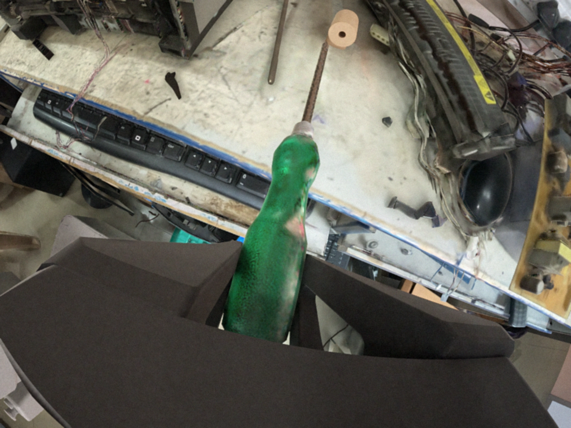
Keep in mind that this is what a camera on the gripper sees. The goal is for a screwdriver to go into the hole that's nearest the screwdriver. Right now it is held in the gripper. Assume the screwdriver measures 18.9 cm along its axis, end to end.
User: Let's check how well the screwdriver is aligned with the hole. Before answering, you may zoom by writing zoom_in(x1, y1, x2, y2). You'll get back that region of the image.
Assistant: zoom_in(270, 0, 370, 100)
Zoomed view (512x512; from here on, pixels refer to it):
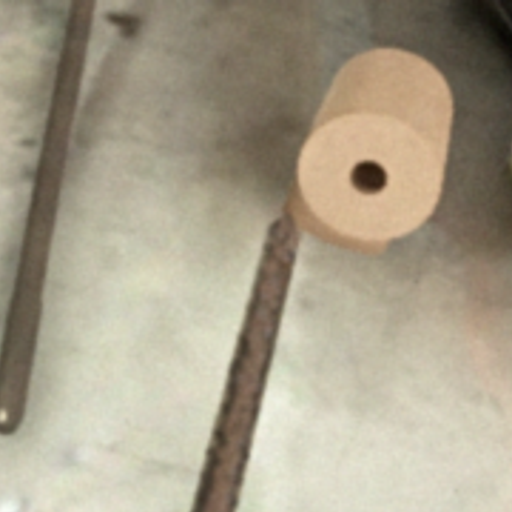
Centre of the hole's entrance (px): (368, 177)
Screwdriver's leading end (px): (287, 217)
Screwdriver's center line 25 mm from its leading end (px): (266, 301)
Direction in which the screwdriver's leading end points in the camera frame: [0.21, -0.89, 0.41]
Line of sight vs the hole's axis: 19.5°
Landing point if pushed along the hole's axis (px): (305, 175)
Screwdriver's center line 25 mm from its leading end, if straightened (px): (259, 282)
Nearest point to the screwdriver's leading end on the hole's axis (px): (356, 219)
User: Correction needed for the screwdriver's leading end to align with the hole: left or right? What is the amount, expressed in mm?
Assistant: Right, 9 mm
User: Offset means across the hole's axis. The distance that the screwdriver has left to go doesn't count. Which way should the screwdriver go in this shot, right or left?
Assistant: It should go right.
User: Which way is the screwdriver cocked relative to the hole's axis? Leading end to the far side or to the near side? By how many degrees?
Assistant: Near side, 5.5°
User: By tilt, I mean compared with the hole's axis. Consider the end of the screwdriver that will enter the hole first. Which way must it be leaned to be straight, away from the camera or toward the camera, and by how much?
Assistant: Away from the camera, 5.5°
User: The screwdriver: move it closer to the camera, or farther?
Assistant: Closer
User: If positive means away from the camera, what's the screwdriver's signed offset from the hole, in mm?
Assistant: +3 mm
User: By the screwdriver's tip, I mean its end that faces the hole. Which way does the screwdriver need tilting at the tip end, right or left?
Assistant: Right
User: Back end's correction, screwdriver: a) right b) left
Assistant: b
